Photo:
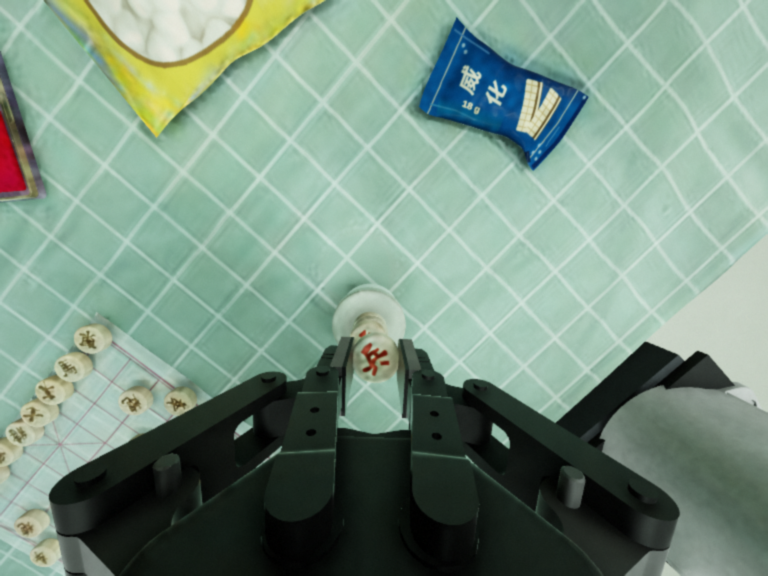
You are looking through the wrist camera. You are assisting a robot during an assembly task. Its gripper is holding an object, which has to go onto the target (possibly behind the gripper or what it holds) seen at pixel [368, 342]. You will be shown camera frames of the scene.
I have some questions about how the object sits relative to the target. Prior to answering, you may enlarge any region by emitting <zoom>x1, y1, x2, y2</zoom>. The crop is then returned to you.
<zoom>310, 280, 440, 410</zoom>
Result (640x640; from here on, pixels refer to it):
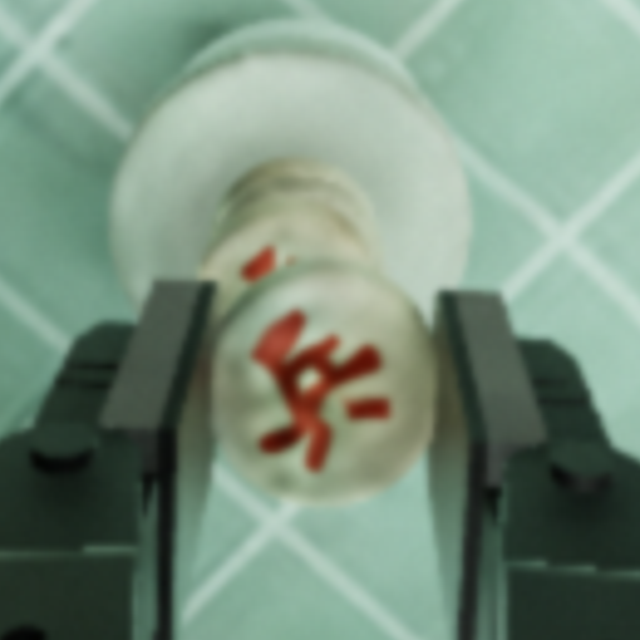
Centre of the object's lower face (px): (324, 367)
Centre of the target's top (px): (287, 308)
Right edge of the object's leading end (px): (436, 371)
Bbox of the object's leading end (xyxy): [210, 255, 436, 478]
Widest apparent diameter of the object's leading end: 226 px
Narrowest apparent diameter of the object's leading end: 222 px
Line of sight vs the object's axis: 16 degrees
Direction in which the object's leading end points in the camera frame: [-0.03, -0.05, 1.00]
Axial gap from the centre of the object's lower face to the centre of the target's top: 30 mm
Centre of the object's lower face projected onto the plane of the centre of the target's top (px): (324, 273)

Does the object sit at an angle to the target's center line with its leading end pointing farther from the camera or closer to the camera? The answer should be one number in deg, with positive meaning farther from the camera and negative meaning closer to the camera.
8

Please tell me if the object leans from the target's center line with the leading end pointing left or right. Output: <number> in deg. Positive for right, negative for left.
0

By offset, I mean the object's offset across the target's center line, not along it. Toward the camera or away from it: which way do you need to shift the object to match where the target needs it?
Away
